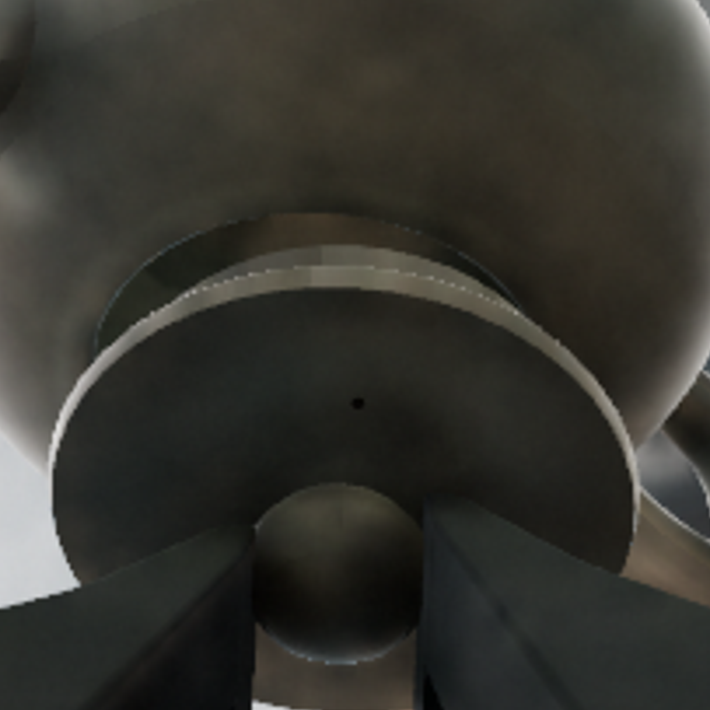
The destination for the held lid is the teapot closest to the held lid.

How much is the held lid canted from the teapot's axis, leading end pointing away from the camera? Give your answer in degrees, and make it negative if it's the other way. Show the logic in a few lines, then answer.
Leading end at (344, 422)
20 mm back along its center line: (335, 619)
If it were straight, that would be at (336, 636)
The difference has a component of 15.6 px closer to the camera
At about 8.84 px/mm, that's 15.6 / 8.84 = 1.8 mm
Its tail end leans asin(1.8 / 20) = 5° that way, so its leading end points farther from the camera
Answer: +5
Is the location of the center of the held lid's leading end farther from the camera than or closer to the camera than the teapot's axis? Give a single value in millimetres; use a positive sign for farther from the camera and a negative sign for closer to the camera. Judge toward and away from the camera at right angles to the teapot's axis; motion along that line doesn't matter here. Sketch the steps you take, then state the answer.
Leading end at (344, 422), teapot at (316, 392)
Gap along the axis ≈ 8.3 mm
Pushed straight in, it lands at (347, 348)
Its miss has a component of 45.9 px closer to the camera
Scale that way ≈ 8.29 px/mm
Offset = 45.9 / 8.29 = 5.5 mm
Answer: -5.5
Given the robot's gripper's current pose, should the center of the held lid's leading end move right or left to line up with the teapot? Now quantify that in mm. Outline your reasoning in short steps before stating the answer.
Leading end at (344, 422), teapot at (316, 392)
Gap along the axis ≈ 8.3 mm
Pushed straight in, it lands at (347, 348)
Its miss has a component of 29.0 px right
Scale that way ≈ 11.67 px/mm
Offset = 29.0 / 11.67 = 2.5 mm
Answer: Left, 2.5 mm
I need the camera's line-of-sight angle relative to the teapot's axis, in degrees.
47 degrees
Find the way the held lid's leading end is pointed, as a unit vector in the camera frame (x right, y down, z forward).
[0.05, -0.49, 0.87]
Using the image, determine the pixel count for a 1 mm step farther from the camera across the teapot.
8.1
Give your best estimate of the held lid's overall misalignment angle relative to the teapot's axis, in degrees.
5 degrees
